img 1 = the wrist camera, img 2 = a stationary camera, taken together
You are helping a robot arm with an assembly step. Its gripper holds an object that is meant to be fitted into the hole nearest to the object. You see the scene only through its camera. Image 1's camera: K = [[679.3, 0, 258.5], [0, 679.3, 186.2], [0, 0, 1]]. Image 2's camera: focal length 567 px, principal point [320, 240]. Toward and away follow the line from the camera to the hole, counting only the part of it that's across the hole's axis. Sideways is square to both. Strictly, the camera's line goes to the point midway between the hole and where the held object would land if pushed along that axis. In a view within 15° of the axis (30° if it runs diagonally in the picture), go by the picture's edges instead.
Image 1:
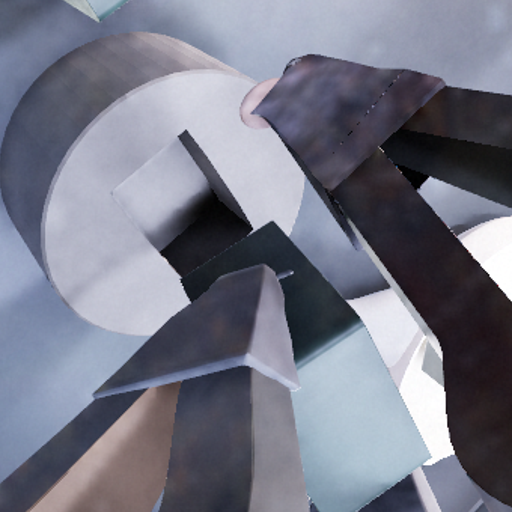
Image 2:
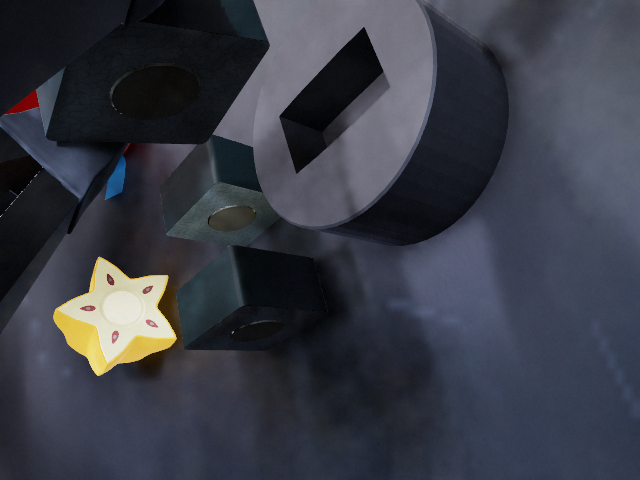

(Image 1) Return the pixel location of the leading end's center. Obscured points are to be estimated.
[263, 311]
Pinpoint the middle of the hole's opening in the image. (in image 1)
[188, 212]
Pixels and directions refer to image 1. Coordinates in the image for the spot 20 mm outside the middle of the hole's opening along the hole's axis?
[230, 252]
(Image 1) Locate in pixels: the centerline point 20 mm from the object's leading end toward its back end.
[303, 370]
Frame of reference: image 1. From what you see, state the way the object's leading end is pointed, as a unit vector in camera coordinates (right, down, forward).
[-0.35, -0.36, 0.86]
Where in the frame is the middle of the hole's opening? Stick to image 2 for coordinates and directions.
[329, 103]
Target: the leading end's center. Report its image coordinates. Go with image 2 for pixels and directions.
[223, 61]
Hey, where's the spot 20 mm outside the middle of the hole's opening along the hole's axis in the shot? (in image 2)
[273, 79]
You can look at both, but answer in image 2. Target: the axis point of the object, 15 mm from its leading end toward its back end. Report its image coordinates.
[160, 53]
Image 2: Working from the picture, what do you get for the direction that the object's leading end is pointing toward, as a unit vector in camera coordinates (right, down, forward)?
[0.79, -0.08, 0.61]
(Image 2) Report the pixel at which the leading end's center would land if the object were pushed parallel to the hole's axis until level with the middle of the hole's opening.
[337, 109]
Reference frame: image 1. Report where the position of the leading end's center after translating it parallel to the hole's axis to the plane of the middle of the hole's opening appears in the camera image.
[179, 228]
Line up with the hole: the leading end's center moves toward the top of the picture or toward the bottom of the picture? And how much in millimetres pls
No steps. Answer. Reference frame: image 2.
0.8 mm up
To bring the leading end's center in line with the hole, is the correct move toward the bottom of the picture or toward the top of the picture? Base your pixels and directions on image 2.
Up
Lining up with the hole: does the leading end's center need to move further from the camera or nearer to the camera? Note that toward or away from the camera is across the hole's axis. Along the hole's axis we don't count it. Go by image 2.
Further
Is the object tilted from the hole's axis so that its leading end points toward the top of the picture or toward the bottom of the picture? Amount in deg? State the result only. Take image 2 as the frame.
14° up
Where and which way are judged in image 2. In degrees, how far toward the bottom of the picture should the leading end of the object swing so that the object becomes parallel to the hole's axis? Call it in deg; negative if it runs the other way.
14
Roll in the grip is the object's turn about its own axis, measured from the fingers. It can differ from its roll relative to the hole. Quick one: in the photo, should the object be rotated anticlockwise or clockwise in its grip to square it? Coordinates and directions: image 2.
It should be rotated anticlockwise in its grip.
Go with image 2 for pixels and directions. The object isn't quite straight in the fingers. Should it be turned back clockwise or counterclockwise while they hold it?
It should be turned back counterclockwise, 7 degrees.
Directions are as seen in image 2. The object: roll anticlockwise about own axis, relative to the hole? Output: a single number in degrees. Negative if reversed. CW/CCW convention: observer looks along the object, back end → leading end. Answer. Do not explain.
-5
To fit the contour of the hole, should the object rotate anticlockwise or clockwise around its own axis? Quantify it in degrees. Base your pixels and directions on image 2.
5° anticlockwise
